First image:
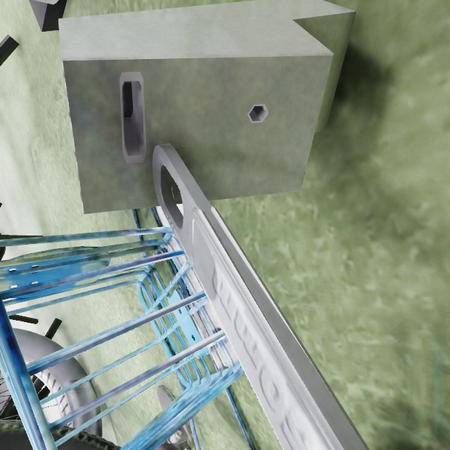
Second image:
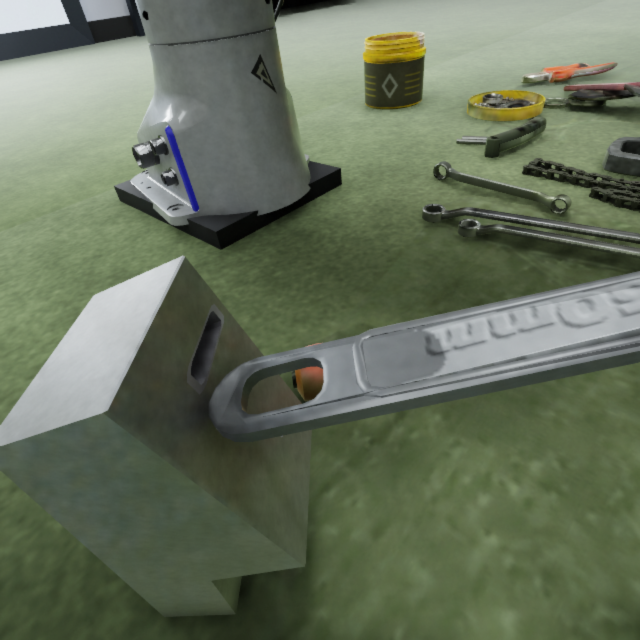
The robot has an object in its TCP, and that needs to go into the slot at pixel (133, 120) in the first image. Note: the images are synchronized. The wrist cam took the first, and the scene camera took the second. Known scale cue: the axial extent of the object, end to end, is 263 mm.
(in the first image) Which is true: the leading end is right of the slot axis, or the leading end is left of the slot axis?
right

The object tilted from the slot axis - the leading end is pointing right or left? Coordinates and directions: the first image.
left

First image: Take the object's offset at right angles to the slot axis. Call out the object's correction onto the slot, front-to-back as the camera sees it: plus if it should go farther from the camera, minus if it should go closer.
-17.1 mm
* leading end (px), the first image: (157, 162)
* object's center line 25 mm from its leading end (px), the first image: (182, 206)
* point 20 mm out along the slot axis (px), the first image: (143, 154)
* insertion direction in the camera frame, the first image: [-0.28, -0.64, 0.72]
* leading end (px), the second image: (212, 405)
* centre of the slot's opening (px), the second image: (207, 345)
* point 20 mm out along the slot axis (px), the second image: (270, 322)
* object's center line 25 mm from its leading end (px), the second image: (303, 386)
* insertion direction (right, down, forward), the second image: [-0.90, 0.31, 0.30]
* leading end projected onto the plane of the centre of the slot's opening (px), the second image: (210, 406)
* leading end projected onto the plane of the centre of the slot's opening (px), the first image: (157, 161)
